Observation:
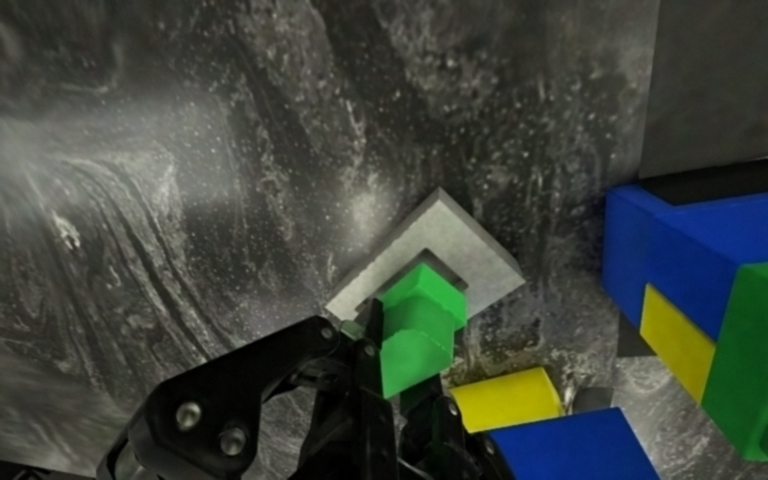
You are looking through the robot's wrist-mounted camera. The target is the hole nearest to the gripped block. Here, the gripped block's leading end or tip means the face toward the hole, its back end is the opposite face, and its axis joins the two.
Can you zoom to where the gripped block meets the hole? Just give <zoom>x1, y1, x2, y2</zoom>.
<zoom>310, 210, 520, 420</zoom>
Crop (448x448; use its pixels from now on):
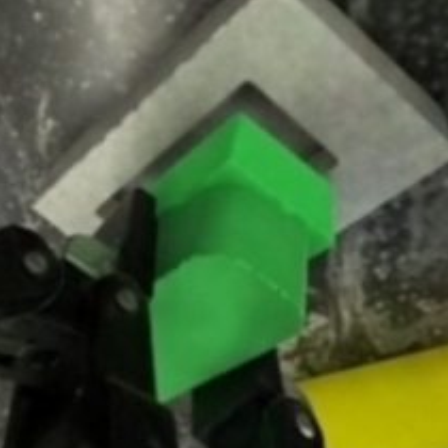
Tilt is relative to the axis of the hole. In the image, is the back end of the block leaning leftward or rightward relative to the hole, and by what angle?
Leftward, 3°
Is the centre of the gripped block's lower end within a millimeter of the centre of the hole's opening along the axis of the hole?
no
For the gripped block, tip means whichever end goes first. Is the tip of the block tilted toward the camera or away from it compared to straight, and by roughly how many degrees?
Toward the camera, 5°
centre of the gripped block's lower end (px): [204, 211]
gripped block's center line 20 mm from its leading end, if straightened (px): [194, 266]
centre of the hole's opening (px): [208, 188]
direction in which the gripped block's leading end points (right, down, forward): [0.24, -0.51, 0.83]
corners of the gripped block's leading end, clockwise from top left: [94, 231], [239, 109], [336, 187], [176, 291]
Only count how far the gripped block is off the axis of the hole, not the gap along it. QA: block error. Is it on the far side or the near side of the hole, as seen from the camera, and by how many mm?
Near side, 2.2 mm
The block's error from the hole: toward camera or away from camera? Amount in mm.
Toward camera, 2.2 mm.
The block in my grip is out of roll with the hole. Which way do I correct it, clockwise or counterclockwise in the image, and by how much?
Clockwise, by 2°.
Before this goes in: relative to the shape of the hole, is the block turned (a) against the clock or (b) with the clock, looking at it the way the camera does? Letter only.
a
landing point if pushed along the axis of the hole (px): [209, 182]
